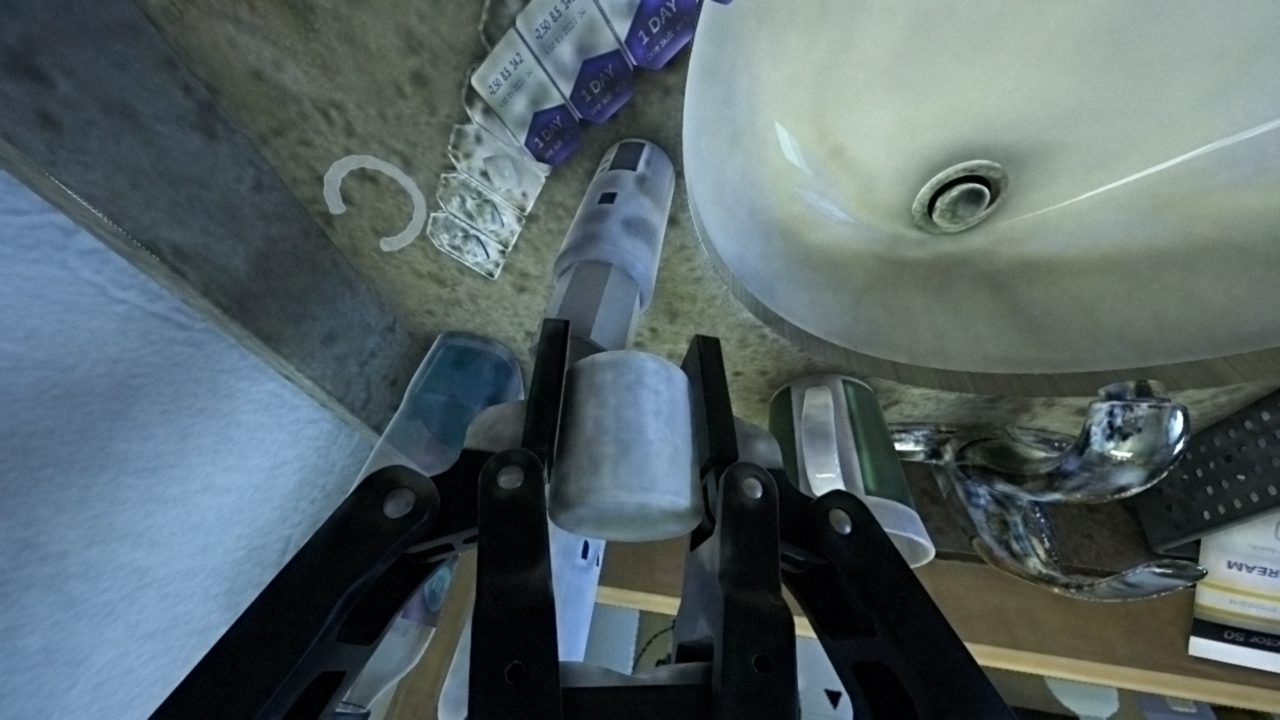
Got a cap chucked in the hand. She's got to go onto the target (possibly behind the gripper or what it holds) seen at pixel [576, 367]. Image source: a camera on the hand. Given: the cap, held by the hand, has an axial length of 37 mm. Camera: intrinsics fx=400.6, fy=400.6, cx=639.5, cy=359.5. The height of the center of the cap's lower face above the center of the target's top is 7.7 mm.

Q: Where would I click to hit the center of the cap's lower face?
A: (626, 386)
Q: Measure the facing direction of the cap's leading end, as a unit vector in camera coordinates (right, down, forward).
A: [0.00, -0.79, 0.61]
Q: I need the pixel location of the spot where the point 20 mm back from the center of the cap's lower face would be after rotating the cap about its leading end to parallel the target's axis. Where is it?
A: (612, 452)
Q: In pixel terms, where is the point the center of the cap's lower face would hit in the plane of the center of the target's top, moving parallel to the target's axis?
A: (631, 364)
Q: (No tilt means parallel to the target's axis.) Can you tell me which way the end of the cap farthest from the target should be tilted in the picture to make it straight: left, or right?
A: Left
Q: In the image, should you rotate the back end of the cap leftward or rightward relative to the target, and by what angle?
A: Leftward, 9°
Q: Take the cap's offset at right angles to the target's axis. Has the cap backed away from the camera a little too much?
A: No
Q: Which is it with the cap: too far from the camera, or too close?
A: Too close to the camera, 8.5 mm.
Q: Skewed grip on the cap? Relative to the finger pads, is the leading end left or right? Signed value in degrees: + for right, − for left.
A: 1
